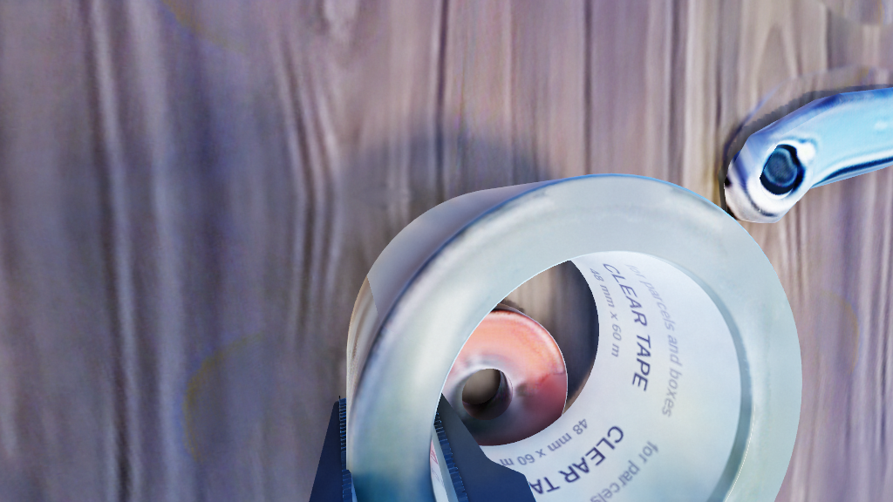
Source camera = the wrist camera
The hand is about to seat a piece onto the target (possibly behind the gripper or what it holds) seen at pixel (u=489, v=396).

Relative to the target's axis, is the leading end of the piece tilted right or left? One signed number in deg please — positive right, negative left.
-1
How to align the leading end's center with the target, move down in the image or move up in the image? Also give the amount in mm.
down, 21.7 mm
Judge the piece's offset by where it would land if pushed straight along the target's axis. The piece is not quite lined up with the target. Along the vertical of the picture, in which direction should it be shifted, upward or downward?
Downward
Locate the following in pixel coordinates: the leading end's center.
(503, 342)
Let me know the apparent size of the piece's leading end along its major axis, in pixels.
308 px
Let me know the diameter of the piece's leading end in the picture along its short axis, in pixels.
278 px
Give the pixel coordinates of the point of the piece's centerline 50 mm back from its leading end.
(574, 402)
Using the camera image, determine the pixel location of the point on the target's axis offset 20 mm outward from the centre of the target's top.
(508, 421)
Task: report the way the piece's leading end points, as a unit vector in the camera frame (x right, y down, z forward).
[-0.23, -0.10, 0.97]
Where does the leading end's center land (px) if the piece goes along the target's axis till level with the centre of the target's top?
(501, 340)
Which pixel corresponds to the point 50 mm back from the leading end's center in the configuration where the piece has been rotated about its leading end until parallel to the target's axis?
(572, 400)
